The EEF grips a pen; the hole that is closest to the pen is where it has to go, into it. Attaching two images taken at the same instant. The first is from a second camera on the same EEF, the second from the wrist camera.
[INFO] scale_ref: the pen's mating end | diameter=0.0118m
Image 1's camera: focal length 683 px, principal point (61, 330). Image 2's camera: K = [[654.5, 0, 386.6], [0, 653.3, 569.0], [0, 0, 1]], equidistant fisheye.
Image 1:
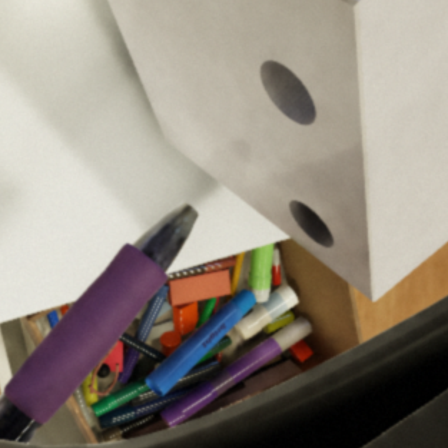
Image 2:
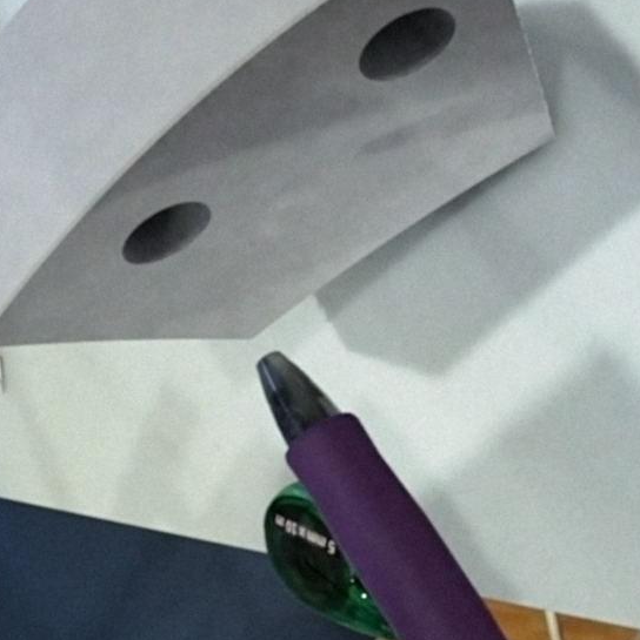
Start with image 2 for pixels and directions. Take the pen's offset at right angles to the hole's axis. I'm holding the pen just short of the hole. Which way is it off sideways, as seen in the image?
Right.

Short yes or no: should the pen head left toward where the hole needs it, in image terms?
Yes

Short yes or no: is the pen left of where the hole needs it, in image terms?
No

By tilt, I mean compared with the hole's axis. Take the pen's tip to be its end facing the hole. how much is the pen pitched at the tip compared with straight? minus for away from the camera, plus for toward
-10°

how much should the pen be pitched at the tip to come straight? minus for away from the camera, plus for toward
+10°

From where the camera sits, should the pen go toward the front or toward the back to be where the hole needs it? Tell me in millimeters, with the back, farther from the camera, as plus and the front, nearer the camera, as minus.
+5 mm

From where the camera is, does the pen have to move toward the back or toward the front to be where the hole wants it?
back

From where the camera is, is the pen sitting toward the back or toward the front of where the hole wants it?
front
